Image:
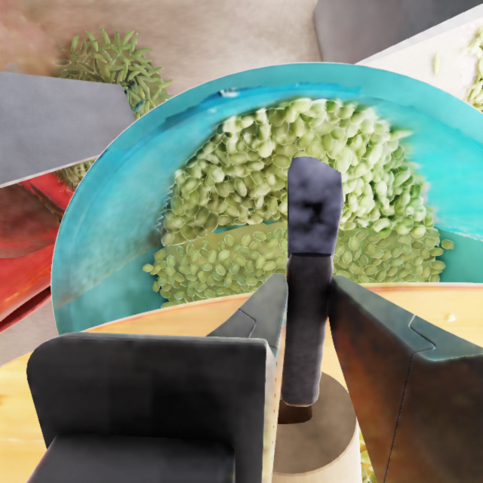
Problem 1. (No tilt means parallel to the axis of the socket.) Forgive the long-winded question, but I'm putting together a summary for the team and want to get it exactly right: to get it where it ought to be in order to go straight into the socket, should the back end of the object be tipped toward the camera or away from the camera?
Away
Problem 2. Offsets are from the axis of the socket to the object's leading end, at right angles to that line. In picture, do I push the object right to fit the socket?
No
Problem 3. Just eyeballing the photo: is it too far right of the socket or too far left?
It's too far right.
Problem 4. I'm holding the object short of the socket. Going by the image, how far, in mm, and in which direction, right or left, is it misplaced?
3.1 mm, right
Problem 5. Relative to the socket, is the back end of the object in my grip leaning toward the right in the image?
Yes
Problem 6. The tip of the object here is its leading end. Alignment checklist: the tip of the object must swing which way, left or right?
right
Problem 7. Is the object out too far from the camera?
No
